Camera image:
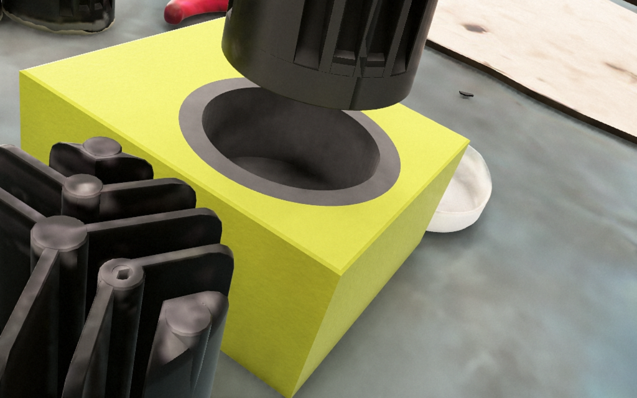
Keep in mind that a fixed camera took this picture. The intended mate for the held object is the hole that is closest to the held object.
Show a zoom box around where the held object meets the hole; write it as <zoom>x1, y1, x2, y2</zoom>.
<zoom>60, 0, 420, 360</zoom>
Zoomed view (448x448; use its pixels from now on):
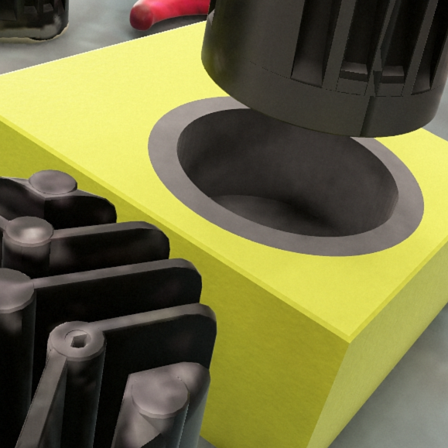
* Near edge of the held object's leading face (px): (306, 130)
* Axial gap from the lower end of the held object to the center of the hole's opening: 22 mm
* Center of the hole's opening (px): (290, 166)
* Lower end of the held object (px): (321, 76)
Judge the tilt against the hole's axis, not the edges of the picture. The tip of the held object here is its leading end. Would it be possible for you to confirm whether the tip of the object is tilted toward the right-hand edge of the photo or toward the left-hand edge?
It is tilted toward the right-hand edge.
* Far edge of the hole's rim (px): (305, 117)
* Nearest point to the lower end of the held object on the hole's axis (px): (317, 74)
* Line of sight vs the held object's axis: 67°
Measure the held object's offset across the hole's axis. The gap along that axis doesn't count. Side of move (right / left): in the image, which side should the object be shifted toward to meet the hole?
Left
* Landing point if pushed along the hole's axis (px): (294, 167)
